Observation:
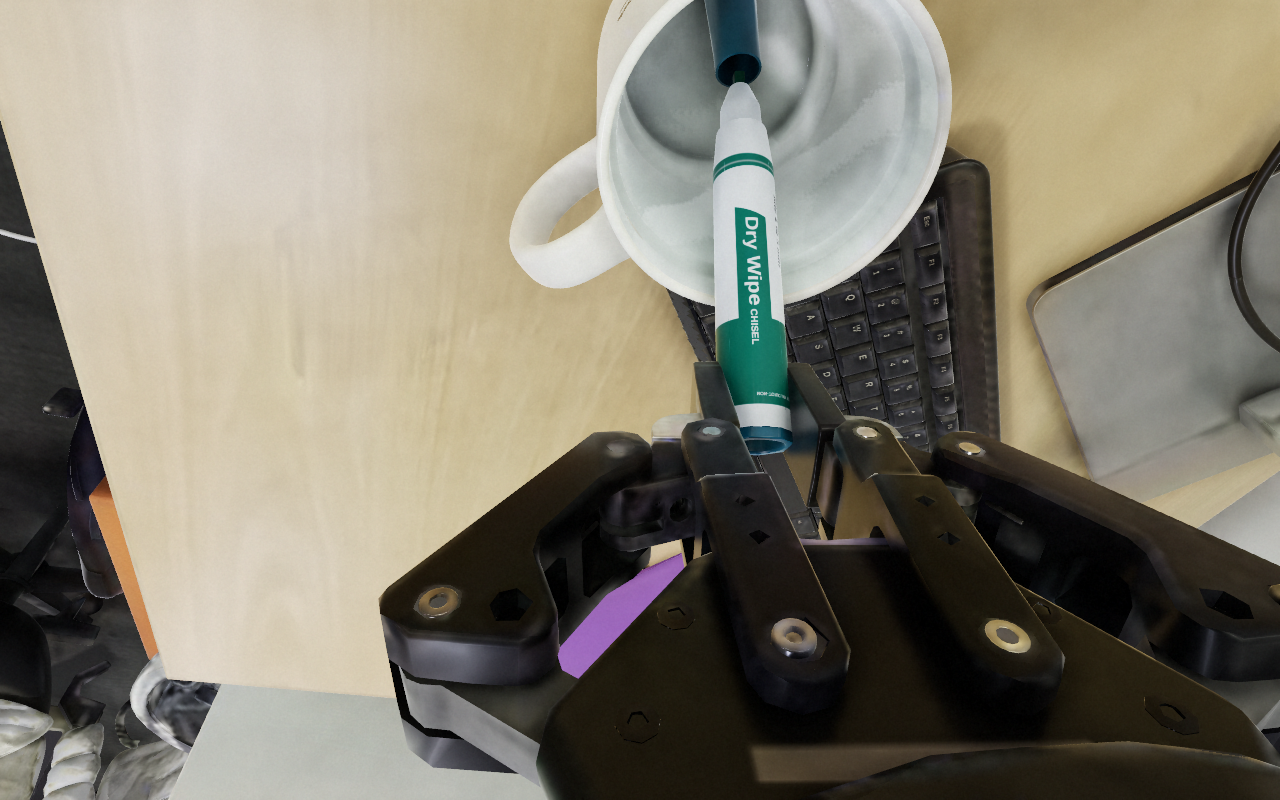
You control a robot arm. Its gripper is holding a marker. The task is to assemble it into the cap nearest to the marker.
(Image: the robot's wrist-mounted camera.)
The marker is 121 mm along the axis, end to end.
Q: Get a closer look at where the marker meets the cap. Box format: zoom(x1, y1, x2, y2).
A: zoom(660, 10, 790, 140)
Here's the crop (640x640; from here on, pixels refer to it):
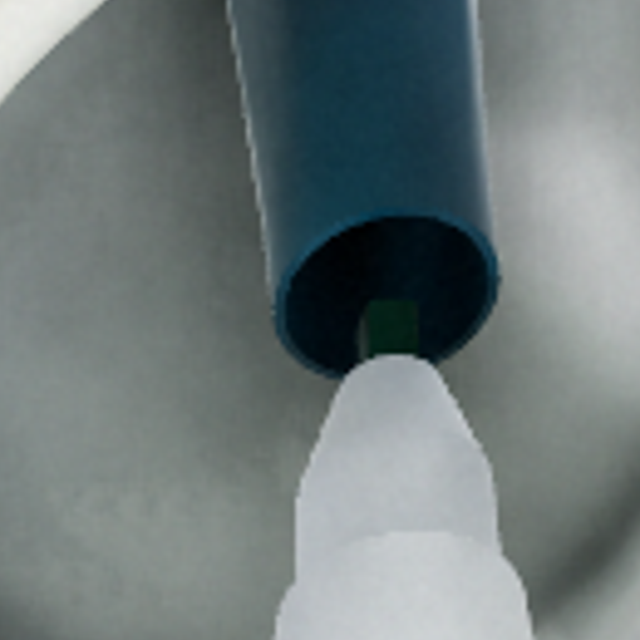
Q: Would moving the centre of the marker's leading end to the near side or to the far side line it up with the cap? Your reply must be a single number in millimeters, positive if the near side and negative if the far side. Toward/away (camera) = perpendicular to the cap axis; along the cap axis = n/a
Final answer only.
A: 0
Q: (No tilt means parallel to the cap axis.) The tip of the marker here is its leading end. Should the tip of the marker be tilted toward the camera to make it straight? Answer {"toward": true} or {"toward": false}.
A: {"toward": true}
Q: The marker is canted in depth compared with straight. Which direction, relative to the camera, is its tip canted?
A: Away from the camera
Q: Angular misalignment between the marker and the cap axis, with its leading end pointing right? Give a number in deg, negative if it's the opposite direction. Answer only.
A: 3
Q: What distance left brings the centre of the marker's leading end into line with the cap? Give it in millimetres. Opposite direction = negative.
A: 0
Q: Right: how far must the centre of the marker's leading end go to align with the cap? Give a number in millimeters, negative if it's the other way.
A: 0
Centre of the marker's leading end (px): (383, 308)
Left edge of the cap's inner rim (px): (284, 320)
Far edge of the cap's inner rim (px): (394, 372)
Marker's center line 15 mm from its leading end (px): (392, 500)
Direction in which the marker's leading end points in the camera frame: [0.01, -0.95, 0.30]
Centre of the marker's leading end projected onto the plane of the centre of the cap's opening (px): (382, 300)
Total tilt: 3°
